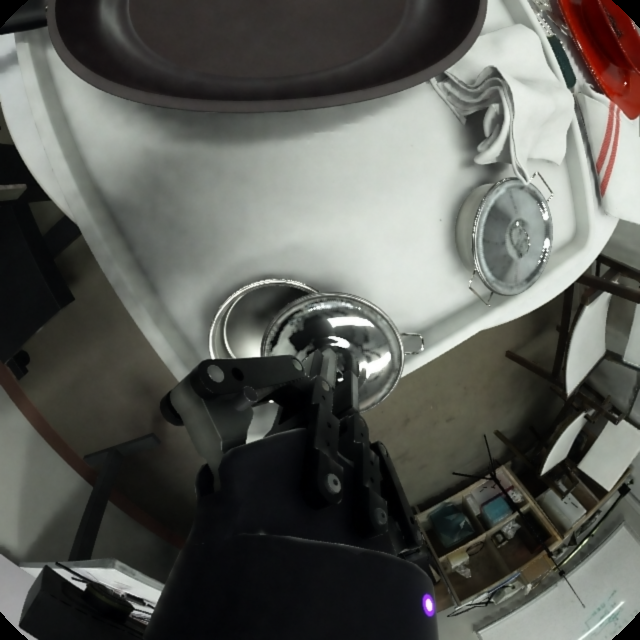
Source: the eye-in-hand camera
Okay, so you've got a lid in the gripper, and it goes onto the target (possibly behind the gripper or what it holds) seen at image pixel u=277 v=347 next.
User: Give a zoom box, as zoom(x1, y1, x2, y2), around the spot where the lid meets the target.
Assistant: zoom(160, 180, 480, 500)
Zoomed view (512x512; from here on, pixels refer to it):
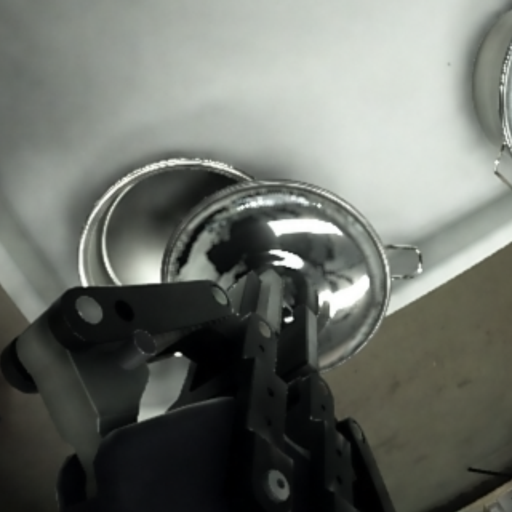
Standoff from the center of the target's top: 23.2 mm
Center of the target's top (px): [188, 267]
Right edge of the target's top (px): [295, 237]
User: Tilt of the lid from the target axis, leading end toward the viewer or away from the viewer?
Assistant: Away
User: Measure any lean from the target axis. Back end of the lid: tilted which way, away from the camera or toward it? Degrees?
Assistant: Toward the camera, 4°
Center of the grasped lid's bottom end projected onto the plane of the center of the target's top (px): [263, 264]
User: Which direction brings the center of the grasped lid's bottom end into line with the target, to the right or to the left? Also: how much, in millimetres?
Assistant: Left, 32.7 mm
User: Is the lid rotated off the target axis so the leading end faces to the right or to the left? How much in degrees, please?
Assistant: Right, 15°
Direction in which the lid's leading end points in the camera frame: [0.08, -0.37, 0.92]
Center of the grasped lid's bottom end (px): [274, 290]
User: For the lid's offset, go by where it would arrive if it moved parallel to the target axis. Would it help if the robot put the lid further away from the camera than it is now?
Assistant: No
